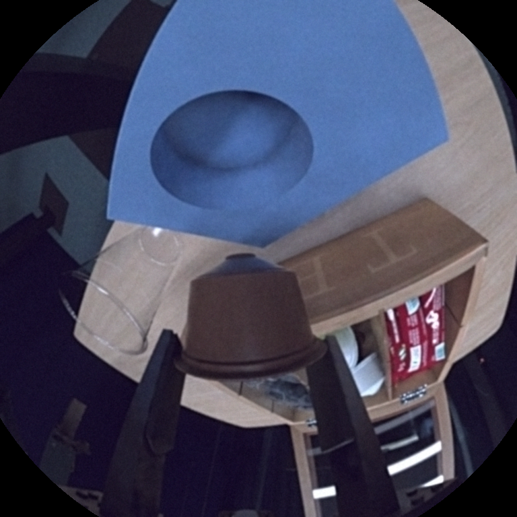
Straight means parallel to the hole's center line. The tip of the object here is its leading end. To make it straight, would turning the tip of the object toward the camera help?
No

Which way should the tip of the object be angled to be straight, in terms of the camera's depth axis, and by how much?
Away from the camera, 11°

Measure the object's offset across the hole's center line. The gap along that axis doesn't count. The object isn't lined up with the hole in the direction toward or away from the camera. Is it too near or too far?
Too far

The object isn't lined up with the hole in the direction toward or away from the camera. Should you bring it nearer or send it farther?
Nearer

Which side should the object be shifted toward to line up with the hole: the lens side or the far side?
the lens side
